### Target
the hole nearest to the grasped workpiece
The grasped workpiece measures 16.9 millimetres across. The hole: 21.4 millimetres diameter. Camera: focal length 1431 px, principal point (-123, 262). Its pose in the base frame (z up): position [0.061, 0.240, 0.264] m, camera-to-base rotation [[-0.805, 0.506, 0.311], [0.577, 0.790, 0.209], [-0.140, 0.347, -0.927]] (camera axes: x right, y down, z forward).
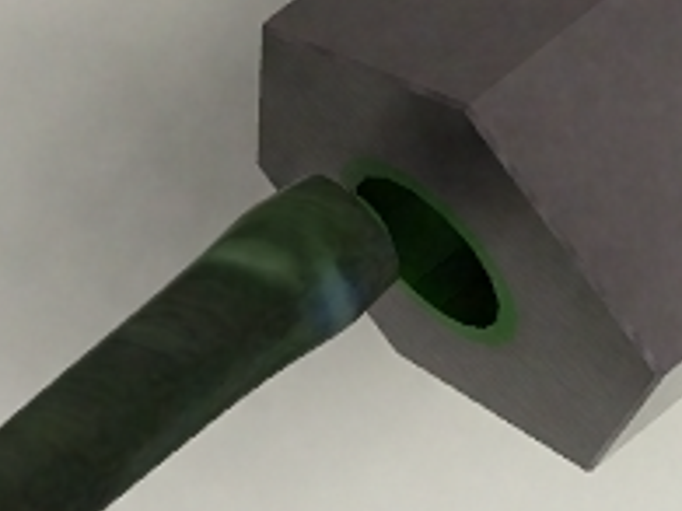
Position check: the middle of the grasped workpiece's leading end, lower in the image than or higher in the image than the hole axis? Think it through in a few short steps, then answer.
Leading end at (361, 216), hole at (424, 252)
Gap along the axis ≈ 3.7 mm
Pushed straight in, it lands at (386, 196)
Its miss has a component of 67.4 px up in the image
Scale that way ≈ 9.06 px/mm
Offset = 67.4 / 9.06 = 7.4 mm
=> higher
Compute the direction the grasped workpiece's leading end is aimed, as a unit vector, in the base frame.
[-0.91, -0.01, -0.41]
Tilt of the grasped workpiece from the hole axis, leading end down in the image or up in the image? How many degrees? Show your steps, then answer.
Leading end at (361, 216)
50 mm back along its center line: (15, 496)
If it were straight, that would be at (12, 491)
The difference has a component of 5.7 px down in the image
At about 9.32 px/mm, that's 5.7 / 9.32 = 0.6 mm
Its tail end leans asin(0.6 / 50) = 1° that way, so its leading end points up in the image
=> up, 1 deg
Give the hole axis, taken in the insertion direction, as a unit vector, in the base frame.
[-0.91, 0.00, -0.40]
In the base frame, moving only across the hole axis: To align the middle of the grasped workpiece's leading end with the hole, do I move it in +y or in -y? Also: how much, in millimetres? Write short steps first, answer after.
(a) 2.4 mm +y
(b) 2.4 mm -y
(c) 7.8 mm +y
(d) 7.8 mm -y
Move down in the image ≈ 7.4 mm, along [-0.16, 0.91, 0.37]
Move away from the camera ≈ 2.6 mm, along [0.37, 0.41, -0.84]
y: 7.4 × 0.91 + 2.6 × 0.41 = 7.8 mm
=> c
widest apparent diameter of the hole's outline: 195 px
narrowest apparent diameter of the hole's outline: 73 px
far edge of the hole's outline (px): (395, 272)
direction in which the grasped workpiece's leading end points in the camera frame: [0.79, -0.61, 0.09]
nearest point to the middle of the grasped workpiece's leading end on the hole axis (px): (399, 272)
